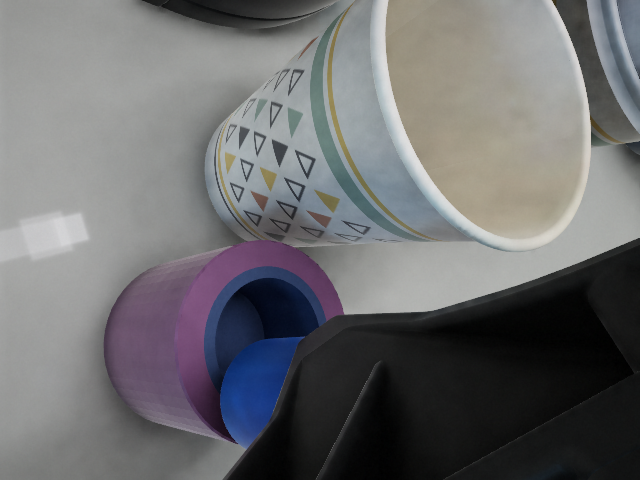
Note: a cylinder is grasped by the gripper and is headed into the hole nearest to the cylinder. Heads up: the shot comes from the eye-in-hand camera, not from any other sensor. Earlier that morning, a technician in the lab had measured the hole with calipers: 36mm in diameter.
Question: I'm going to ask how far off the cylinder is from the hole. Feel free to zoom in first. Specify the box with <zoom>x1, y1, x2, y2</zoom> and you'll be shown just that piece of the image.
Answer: <zoom>110, 180, 410, 480</zoom>
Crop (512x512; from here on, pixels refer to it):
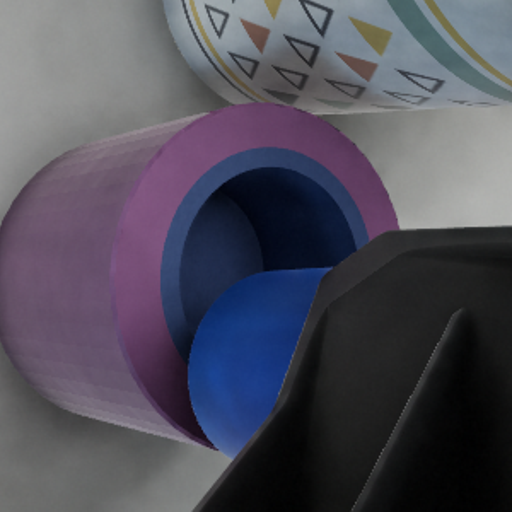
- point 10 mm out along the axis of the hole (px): (309, 274)
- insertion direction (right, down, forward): [-0.61, 0.13, 0.78]
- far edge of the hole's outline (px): (359, 281)
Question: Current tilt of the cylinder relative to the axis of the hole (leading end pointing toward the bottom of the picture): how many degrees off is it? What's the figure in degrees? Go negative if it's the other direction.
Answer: 1
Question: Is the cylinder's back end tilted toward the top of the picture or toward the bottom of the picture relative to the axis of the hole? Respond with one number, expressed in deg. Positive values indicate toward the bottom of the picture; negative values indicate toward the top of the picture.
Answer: -1
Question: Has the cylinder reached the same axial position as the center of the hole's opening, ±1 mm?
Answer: no
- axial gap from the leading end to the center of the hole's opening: 7.1 mm
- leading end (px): (273, 367)
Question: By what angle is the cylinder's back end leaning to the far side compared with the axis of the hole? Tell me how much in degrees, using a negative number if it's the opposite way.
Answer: -3
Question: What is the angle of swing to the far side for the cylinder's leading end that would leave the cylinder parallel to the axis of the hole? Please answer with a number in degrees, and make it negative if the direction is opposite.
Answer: -3
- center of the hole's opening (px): (274, 274)
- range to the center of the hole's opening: 17.4 cm
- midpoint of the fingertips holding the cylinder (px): (436, 324)
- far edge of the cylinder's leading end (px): (352, 369)
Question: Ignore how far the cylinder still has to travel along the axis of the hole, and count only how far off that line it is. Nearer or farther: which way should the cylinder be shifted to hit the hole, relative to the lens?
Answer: Farther
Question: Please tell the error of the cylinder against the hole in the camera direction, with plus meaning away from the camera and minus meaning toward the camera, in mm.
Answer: -3.6 mm
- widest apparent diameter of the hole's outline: 219 px
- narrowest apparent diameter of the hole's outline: 179 px
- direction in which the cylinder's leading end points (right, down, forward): [-0.56, 0.15, 0.81]
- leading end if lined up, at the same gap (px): (298, 274)
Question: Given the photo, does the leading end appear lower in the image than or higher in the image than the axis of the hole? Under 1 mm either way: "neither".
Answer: lower
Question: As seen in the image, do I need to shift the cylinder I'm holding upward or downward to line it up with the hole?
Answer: upward
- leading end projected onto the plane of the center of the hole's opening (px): (249, 364)
